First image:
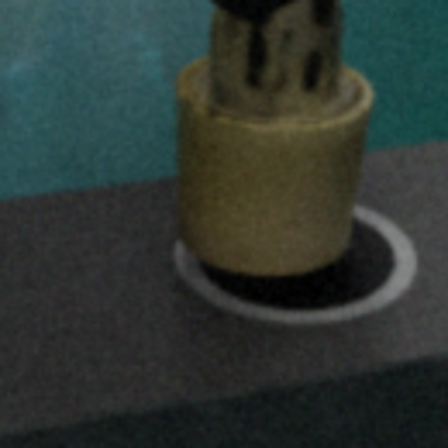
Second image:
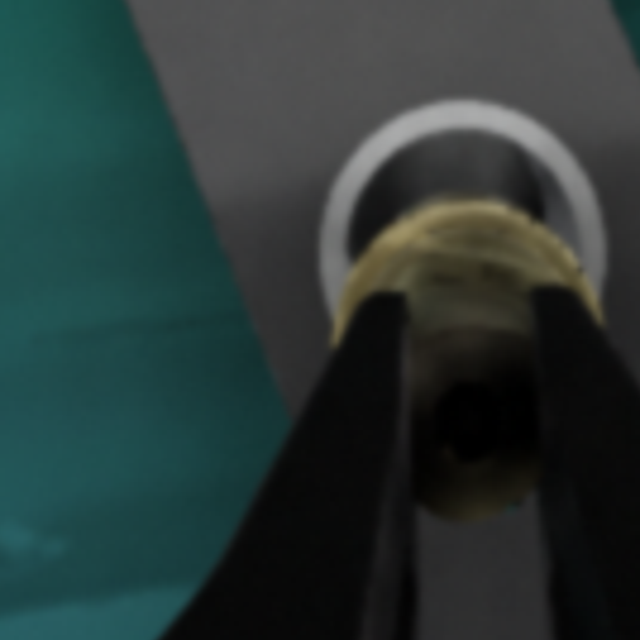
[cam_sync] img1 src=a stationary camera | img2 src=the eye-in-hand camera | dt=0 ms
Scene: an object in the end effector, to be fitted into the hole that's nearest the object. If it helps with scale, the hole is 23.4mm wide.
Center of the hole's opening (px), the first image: (296, 255)
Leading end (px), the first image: (263, 237)
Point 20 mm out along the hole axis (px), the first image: (307, 108)
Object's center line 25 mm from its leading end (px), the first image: (278, 42)
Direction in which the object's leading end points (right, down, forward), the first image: [-0.12, 0.91, 0.40]
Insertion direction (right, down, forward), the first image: [-0.12, 0.87, 0.48]
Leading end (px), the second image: (467, 299)
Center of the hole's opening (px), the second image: (463, 251)
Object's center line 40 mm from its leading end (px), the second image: (472, 416)
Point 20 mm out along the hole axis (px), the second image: (486, 291)
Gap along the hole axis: 2 mm
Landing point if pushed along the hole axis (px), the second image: (464, 294)
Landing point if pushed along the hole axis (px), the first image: (262, 253)
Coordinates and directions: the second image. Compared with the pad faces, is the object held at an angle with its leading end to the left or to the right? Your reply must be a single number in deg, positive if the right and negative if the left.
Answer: 0
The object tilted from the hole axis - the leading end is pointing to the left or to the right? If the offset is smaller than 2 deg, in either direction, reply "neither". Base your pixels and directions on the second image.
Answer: Right
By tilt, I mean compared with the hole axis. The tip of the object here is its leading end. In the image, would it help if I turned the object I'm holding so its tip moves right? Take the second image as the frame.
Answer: No
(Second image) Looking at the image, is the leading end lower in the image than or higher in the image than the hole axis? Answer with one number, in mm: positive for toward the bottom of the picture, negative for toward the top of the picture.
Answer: 4
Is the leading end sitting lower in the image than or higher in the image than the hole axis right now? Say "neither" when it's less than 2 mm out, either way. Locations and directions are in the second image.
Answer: Lower
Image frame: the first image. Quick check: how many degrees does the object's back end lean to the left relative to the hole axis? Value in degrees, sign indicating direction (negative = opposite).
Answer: 0
